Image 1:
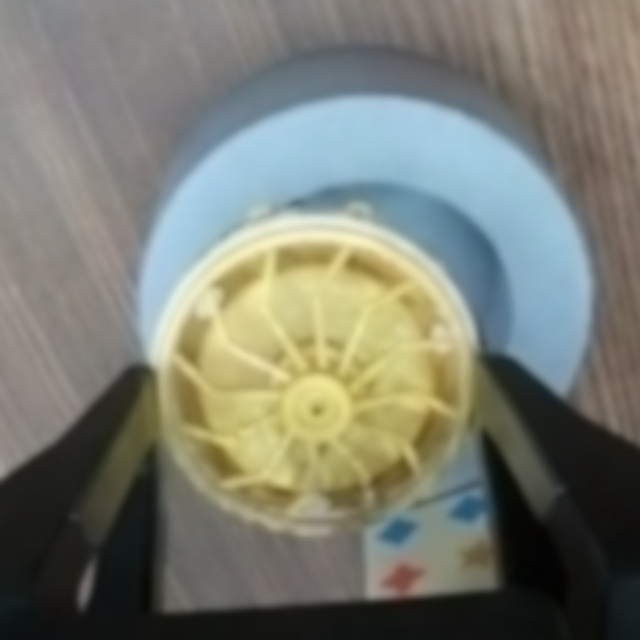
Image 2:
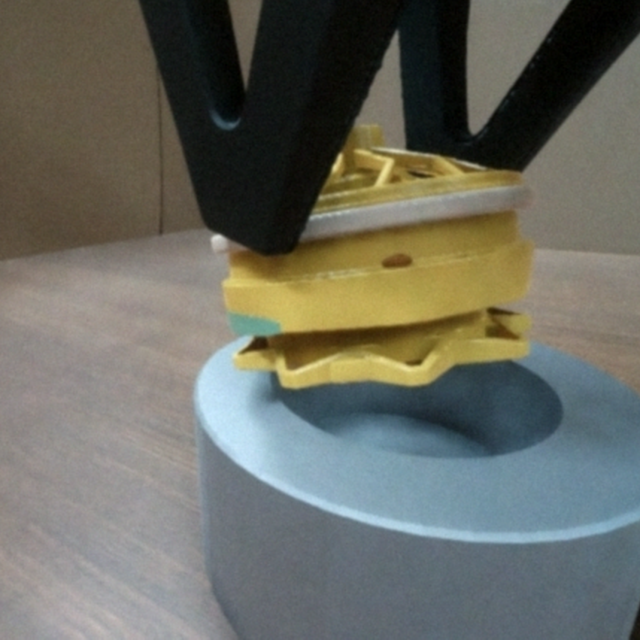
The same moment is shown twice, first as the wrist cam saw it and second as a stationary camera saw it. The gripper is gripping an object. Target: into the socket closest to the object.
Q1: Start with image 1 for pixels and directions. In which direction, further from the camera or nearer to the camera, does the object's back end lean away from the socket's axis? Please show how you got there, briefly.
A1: If it were straight, the object would be seen about 28° from end-on
It's seen about 15° from end-on
Its back end leans 28 - 15 = 13° nearer to the camera, so its leading end points further from the camera
=> nearer
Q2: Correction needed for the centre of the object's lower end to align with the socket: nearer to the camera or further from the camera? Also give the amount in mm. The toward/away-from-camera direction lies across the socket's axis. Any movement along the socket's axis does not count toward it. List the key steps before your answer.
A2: Image 1: leading end at [315, 341], socket at [367, 320]
Image 2: leading end at [373, 344], socket at [403, 377]
Let g be the gap along the axis, d the offset away from image 1's camera, and s the offset to the right in image 1
s ≈ -9.2 mm
In image 1 it looks 2.7 mm out along the axis: 0.45 g + 0.89 d + 0.04 s = 2.7
In image 2 it looks 5.1 mm out along the axis: 0.91 g - 0.21 d + 0.36 s = 5.1
Solving: g = 9.0 mm, d = -1.1 mm
=> 1.1 mm further
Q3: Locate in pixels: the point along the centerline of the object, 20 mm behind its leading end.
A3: [316, 375]
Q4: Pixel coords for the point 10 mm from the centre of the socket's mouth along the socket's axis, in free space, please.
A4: [370, 346]
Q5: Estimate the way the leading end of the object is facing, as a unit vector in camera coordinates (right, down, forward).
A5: [-0.05, -0.26, 0.96]
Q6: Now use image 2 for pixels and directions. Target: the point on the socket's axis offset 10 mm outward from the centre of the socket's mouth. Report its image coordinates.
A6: [408, 328]
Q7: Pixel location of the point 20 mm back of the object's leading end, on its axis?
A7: [360, 231]
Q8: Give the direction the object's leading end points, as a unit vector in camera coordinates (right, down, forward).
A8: [0.15, 0.98, 0.15]
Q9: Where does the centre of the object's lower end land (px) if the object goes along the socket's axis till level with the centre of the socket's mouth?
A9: [370, 390]
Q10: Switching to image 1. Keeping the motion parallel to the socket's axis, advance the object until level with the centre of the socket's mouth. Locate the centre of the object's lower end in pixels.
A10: [314, 318]
